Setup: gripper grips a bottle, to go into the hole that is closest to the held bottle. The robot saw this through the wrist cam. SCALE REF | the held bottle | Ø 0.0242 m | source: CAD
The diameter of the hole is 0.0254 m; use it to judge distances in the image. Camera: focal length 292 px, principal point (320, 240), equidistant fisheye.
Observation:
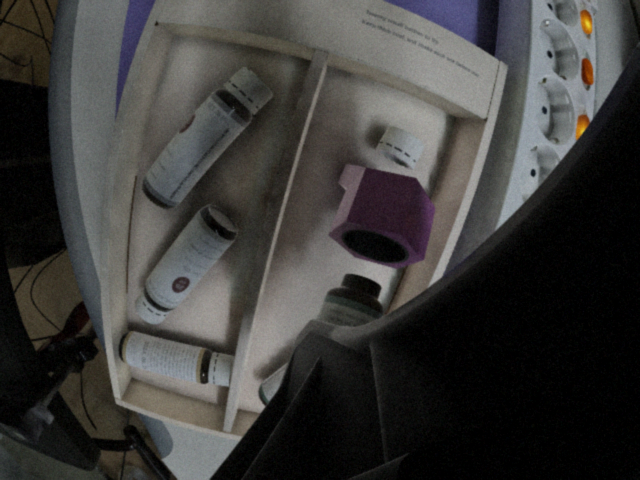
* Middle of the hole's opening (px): (374, 247)
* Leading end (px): (362, 282)
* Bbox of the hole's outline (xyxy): [344, 231, 405, 262]
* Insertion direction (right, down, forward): [0.35, -0.87, 0.34]
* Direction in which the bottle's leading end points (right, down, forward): [0.36, -0.87, 0.34]
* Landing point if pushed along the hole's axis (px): (372, 252)

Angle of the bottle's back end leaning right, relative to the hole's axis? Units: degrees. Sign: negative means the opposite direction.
-0.6

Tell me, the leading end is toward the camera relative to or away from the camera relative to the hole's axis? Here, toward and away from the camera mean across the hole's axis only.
Away
